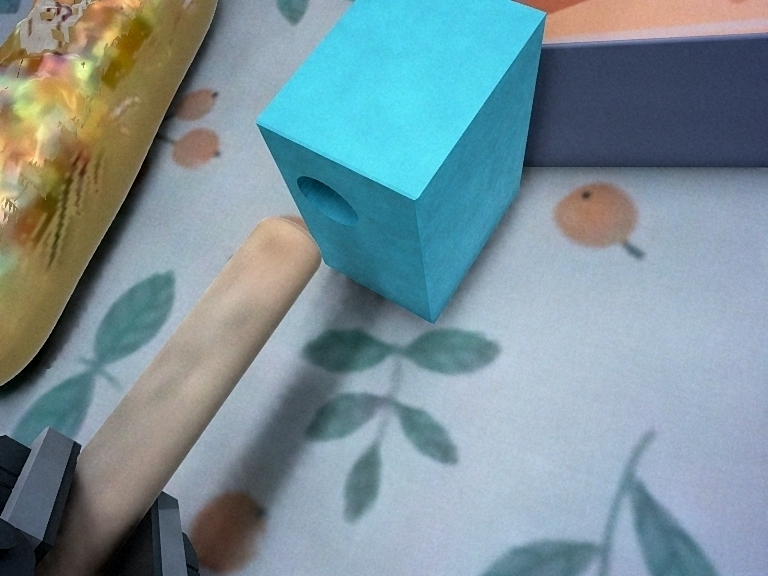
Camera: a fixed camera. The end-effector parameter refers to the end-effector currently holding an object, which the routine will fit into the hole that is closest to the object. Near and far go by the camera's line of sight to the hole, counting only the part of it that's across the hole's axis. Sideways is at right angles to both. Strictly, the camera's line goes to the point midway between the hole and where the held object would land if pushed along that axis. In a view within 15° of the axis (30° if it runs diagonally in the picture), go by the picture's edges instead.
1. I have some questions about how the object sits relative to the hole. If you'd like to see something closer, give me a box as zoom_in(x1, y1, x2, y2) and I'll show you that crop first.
zoom_in(120, 70, 510, 460)
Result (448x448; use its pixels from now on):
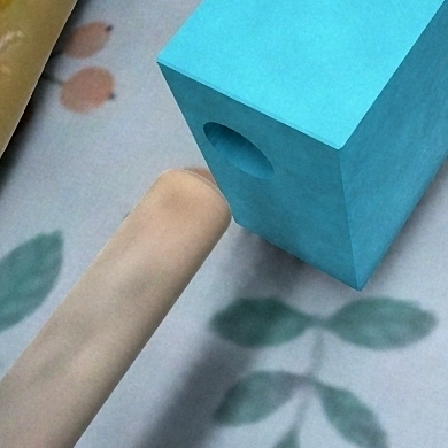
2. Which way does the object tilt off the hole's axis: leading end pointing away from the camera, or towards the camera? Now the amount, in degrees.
away, 3.9°
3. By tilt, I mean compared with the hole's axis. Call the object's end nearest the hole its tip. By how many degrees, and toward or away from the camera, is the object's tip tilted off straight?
3.9 degrees, away from the camera.
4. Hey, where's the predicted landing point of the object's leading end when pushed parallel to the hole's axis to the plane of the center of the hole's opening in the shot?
(242, 136)
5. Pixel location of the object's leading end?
(206, 184)
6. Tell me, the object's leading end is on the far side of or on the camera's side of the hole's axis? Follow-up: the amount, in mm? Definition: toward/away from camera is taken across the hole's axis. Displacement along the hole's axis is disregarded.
camera's side, 8 mm
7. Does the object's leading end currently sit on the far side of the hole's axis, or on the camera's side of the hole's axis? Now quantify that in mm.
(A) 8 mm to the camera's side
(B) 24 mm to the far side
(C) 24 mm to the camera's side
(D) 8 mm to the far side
A
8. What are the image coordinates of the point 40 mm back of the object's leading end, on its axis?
(72, 366)
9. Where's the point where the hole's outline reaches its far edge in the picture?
(230, 162)
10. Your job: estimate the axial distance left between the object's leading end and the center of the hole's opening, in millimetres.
12 mm
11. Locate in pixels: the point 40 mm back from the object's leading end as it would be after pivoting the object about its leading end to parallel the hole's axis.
(70, 365)
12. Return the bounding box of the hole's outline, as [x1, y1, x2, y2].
[203, 122, 274, 179]
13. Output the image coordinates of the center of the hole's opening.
(238, 151)
